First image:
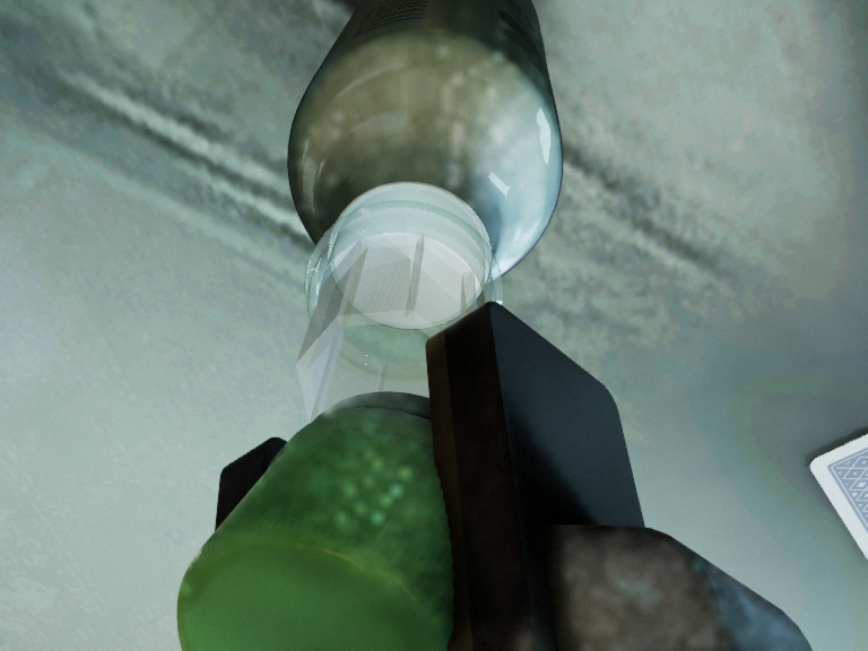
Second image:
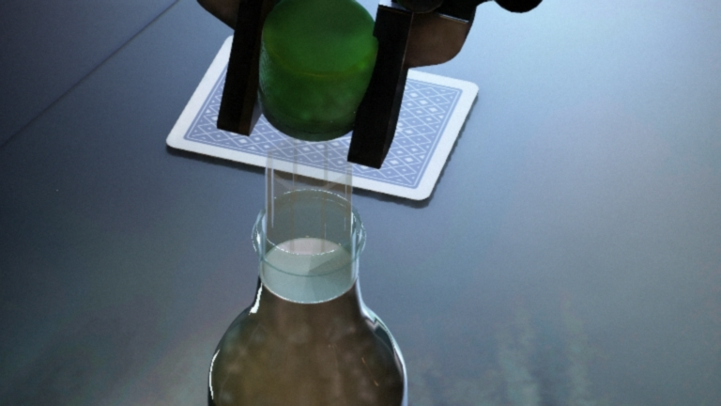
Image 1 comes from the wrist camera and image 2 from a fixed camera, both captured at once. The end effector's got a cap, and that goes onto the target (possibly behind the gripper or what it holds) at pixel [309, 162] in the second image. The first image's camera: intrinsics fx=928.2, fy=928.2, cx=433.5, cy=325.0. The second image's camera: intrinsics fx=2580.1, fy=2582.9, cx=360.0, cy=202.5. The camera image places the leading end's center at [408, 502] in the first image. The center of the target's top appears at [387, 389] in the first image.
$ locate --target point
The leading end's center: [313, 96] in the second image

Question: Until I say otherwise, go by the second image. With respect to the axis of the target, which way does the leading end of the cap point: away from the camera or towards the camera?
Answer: away

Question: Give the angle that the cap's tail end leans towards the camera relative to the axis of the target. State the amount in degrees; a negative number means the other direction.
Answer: +15

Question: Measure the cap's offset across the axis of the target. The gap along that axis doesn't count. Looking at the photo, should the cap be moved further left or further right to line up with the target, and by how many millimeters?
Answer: Further left, 0.8 mm

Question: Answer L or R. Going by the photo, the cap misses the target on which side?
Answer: R

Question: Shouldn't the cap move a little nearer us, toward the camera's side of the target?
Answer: Yes

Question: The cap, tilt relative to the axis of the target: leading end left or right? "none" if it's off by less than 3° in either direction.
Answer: left

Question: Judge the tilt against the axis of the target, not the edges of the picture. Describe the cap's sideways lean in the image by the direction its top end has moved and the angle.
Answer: Right, 4°

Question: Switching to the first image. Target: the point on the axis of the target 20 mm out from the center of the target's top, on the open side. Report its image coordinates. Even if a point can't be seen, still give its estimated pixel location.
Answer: [366, 510]

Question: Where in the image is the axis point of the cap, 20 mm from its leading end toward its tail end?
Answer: [327, 642]

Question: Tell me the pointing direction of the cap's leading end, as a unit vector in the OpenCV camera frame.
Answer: [0.30, -0.39, 0.87]

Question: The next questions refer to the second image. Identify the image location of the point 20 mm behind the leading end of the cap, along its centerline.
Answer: [319, 40]

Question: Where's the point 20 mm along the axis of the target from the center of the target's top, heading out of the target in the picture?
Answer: [309, 91]

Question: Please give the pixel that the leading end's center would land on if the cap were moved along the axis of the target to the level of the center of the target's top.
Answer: [313, 148]

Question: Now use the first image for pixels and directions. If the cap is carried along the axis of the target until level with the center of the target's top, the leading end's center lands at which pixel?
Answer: [418, 415]

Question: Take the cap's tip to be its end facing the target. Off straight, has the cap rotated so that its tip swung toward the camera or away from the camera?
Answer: Away from the camera

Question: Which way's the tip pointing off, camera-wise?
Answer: Away from the camera.
